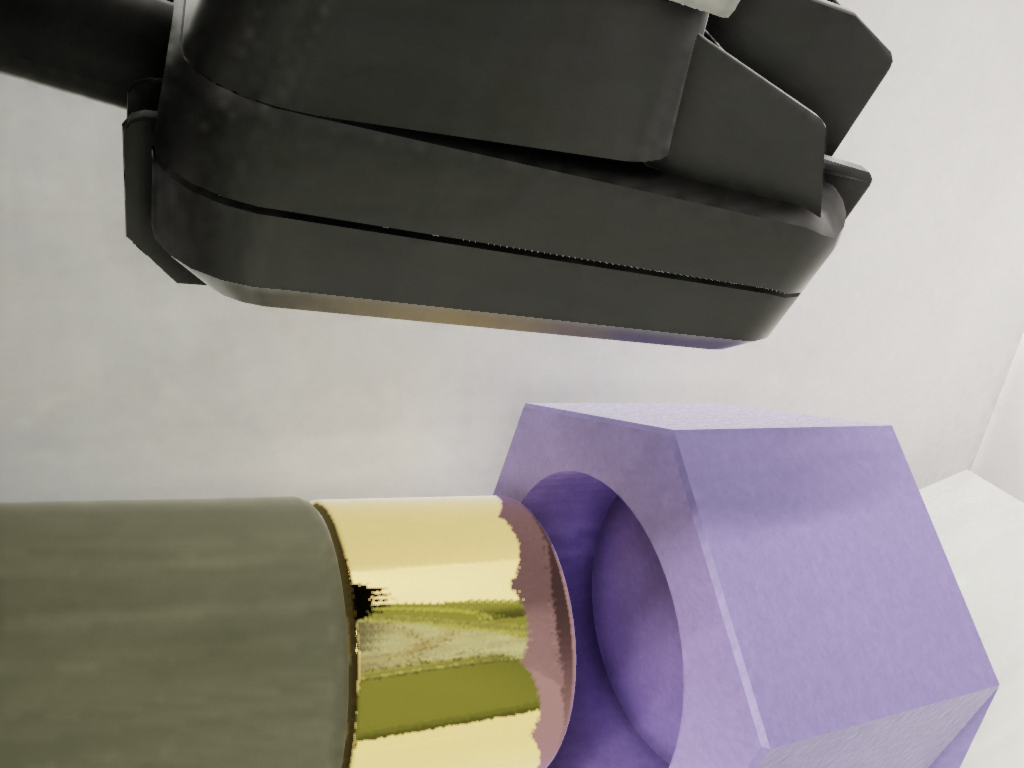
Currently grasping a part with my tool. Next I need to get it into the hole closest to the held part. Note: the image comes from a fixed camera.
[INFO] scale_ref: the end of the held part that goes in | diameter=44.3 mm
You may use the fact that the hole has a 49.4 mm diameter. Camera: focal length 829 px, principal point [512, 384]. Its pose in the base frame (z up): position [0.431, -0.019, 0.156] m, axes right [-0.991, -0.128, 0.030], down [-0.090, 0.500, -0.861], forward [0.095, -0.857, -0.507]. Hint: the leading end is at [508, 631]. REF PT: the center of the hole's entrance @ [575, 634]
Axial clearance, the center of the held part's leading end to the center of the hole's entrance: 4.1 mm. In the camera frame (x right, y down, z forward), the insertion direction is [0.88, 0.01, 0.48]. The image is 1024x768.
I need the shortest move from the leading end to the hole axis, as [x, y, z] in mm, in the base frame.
[-7.5, 8.1, 8.5]
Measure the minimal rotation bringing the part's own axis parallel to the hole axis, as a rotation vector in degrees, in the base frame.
[-1, 0, 2]
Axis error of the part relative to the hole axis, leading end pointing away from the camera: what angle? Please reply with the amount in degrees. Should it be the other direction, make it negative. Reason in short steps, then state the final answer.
If it were straight, the part would be seen about 62° from end-on
It's seen about 64° from end-on
Its rear end leans 64 - 62 = 2° away from the camera, so its leading end points towards the camera
Answer: -2
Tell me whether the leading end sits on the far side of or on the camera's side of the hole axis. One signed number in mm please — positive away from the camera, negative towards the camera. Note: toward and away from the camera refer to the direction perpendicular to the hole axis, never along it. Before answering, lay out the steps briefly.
Leading end at [508, 631], hole at [575, 634]
Gap along the axis ≈ 4.1 mm
Pushed straight in, it lands at [530, 628]
Its miss has a component of 44.0 px away from the camera
Scale that way ≈ 3.18 px/mm
Offset = 44.0 / 3.18 = 13.8 mm
Answer: 13.8
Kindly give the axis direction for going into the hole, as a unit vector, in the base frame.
[-0.82, -0.52, -0.23]
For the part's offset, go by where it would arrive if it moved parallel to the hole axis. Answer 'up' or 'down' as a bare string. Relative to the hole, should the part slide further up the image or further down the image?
down
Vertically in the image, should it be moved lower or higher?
Lower
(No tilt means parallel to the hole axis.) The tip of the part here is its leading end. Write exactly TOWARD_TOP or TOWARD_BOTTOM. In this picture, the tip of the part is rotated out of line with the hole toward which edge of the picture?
TOWARD_BOTTOM
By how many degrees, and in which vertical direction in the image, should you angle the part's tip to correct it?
2° up
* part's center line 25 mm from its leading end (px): [360, 647]
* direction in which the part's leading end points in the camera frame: [0.89, 0.04, 0.46]
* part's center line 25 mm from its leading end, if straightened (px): [362, 653]
